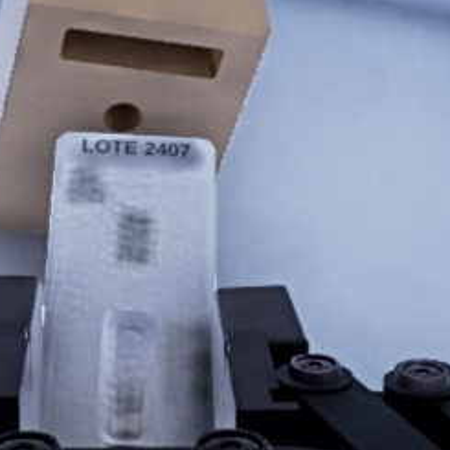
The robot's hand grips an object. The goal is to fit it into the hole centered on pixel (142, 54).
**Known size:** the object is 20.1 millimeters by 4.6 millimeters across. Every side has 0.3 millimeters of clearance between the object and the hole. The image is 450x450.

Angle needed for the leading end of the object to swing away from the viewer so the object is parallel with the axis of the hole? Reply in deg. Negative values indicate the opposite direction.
8
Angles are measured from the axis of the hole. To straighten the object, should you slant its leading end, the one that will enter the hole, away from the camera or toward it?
away
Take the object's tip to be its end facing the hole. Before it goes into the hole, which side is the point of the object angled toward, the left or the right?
It's angled toward the right.
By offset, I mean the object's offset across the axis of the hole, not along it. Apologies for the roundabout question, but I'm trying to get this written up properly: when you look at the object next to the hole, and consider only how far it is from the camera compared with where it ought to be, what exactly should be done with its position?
Move it closer to the camera
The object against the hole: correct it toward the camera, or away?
toward the camera
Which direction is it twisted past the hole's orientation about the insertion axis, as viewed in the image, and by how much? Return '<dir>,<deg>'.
counterclockwise,10
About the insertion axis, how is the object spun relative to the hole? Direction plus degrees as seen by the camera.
CCW 10°
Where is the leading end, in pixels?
(136, 144)
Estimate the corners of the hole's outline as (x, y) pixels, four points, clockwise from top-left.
(66, 27), (225, 49), (214, 79), (58, 58)
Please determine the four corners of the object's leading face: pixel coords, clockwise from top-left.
(58, 128), (215, 137), (212, 158), (57, 150)
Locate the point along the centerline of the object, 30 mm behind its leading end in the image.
(127, 352)
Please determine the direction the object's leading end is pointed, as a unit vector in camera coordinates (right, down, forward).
[0.01, -0.79, 0.62]
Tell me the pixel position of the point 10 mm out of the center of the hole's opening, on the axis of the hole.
(147, 107)
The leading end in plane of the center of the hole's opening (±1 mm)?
no
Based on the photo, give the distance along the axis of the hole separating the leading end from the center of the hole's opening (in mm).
7.3 mm
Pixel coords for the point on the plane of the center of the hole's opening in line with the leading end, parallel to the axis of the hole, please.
(132, 105)
